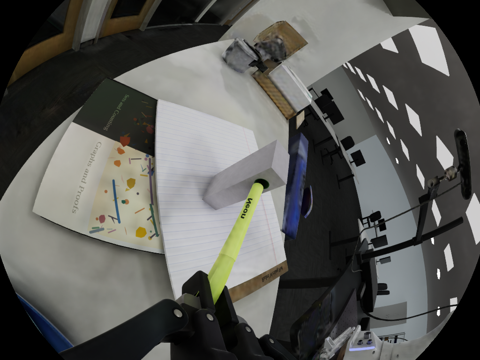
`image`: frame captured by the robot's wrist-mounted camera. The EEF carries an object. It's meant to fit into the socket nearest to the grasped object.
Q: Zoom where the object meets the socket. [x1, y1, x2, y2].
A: [220, 140, 320, 240]
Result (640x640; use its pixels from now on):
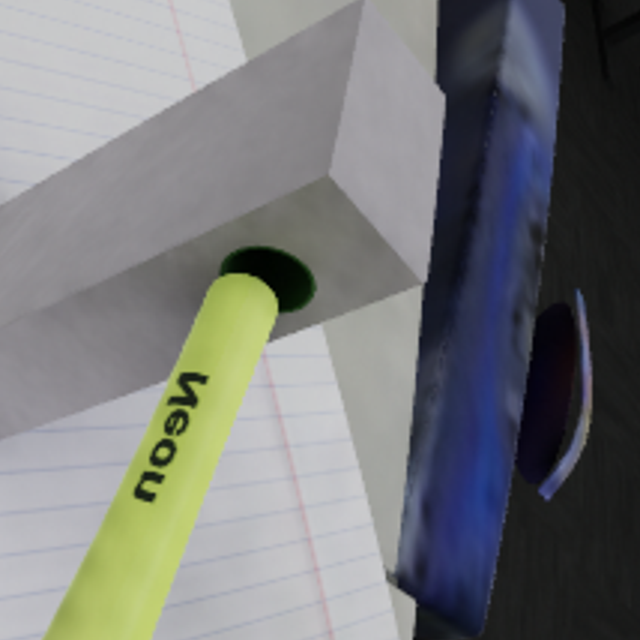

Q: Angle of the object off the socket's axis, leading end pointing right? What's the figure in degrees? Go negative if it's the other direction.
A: 6

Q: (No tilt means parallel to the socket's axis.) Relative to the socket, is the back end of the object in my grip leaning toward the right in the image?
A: No
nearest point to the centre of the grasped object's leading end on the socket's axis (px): (264,291)
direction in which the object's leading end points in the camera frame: [0.37, -0.66, 0.65]
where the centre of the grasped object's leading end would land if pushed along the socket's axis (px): (249,283)
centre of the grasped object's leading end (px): (247,293)
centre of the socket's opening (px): (267,280)

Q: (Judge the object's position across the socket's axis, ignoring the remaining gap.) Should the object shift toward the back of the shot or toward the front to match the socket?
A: Toward the front

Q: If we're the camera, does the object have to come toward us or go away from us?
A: toward us
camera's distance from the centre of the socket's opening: 16.8 cm

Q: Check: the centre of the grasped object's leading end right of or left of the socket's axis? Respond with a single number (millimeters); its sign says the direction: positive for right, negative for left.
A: -2.5

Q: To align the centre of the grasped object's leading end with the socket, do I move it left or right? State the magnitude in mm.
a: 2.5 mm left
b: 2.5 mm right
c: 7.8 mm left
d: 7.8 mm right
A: b
